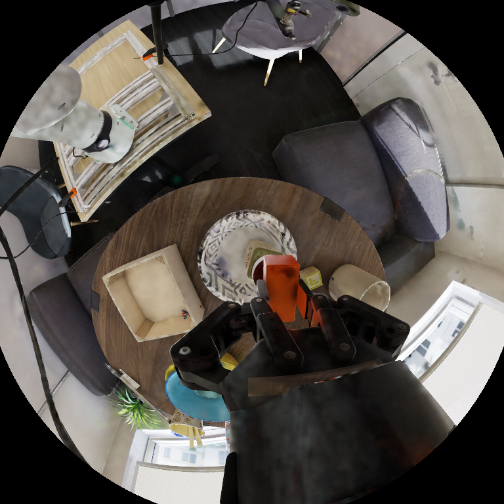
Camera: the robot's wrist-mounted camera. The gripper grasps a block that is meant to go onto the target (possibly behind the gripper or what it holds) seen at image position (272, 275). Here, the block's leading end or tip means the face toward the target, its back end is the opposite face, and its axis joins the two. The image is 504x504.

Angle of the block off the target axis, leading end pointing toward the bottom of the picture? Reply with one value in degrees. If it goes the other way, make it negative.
-3
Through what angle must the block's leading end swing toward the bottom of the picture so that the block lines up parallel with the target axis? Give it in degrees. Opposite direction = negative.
3
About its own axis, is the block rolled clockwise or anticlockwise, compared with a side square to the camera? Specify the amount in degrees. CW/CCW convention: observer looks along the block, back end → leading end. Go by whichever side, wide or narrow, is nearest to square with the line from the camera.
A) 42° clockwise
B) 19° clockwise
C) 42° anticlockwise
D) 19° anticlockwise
B
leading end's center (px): [277, 282]
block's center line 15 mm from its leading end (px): [279, 289]
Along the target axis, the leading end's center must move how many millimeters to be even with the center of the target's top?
Can't tell exactly from this far: roughly 5 to 27 mm. A closer look would settle it.
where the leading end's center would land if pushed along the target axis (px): [272, 275]
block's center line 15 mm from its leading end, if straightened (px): [280, 288]
